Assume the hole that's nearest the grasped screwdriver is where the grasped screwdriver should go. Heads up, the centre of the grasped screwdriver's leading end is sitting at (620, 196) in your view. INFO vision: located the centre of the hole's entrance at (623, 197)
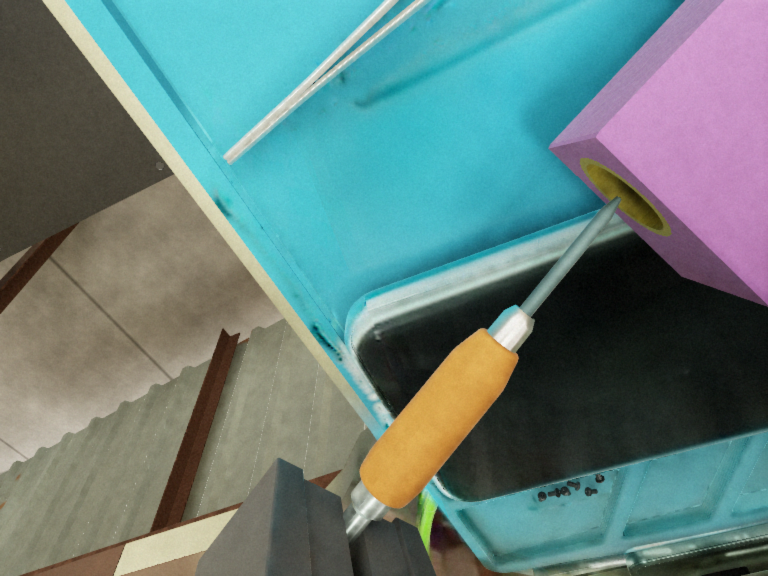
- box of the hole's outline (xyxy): [586, 164, 663, 230]
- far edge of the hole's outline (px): (616, 204)
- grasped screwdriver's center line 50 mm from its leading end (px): (395, 470)
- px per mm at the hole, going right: 7.7
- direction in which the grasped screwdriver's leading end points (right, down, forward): [0.59, -0.78, -0.17]
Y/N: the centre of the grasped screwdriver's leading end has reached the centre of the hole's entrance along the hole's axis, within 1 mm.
yes
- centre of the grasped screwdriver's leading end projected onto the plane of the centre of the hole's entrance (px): (621, 195)
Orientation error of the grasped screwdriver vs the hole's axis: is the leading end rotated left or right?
left
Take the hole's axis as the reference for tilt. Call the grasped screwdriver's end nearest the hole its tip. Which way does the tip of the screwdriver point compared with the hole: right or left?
Left
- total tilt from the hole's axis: 6°
